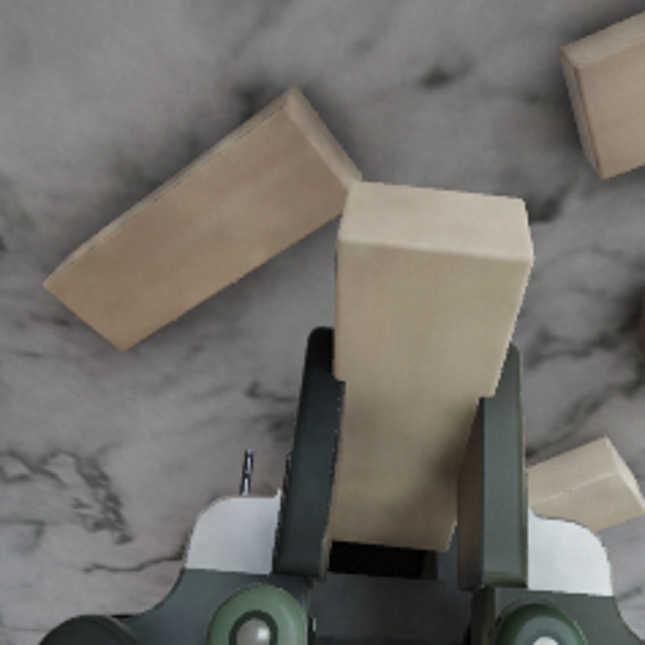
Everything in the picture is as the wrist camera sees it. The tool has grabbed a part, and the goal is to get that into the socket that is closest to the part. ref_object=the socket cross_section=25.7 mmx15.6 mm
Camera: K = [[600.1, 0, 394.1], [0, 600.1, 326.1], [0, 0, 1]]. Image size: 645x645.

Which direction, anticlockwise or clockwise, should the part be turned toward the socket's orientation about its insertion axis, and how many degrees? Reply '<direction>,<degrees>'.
anticlockwise,2
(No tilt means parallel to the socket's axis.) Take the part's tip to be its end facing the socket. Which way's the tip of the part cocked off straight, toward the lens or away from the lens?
Away
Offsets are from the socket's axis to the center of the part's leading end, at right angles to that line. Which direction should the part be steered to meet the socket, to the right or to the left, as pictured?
It should be steered to the left.
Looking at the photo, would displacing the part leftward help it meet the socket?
Yes
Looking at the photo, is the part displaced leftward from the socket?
No
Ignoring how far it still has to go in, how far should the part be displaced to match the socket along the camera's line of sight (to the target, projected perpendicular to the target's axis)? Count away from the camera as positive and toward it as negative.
-3 mm
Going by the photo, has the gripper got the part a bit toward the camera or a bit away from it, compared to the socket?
A bit away from the camera, 3 mm.
